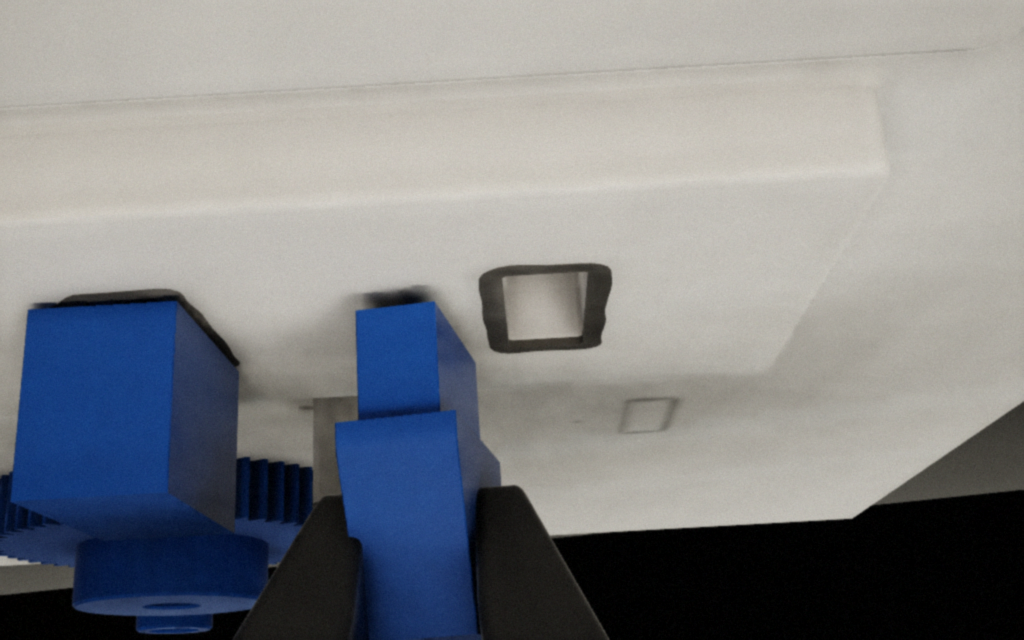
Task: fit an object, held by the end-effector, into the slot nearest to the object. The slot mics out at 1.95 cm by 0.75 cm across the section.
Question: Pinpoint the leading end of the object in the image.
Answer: x=420, y=338
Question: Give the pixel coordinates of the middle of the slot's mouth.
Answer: x=545, y=312
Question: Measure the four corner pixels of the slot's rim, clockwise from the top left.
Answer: x=501, y=276, x=590, y=270, x=583, y=343, x=508, y=347
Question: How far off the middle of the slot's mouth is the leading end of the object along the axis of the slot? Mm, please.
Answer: 2.1 mm
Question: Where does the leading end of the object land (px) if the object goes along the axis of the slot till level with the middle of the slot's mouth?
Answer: x=419, y=317
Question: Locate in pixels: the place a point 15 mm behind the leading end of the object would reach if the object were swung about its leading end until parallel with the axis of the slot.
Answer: x=424, y=504
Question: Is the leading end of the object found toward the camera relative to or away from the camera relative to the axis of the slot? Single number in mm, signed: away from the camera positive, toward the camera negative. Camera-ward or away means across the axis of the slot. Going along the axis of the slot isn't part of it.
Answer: -0.4
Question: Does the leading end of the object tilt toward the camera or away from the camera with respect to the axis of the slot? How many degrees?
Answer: 0 degrees
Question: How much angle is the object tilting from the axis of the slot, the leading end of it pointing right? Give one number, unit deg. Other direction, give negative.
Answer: -1
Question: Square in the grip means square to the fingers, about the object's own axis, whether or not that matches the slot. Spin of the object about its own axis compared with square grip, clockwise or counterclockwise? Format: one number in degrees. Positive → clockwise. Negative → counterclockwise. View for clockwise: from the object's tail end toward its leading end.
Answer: -9
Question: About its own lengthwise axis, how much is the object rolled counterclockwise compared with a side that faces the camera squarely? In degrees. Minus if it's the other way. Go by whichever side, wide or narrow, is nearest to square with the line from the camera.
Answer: 12
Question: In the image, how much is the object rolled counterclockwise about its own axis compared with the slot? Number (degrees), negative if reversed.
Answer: 7
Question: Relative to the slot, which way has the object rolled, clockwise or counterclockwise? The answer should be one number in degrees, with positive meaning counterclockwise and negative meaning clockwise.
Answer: 7
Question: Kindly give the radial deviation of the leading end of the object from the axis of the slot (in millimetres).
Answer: 11.5 mm
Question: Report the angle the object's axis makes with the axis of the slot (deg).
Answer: 1 degree
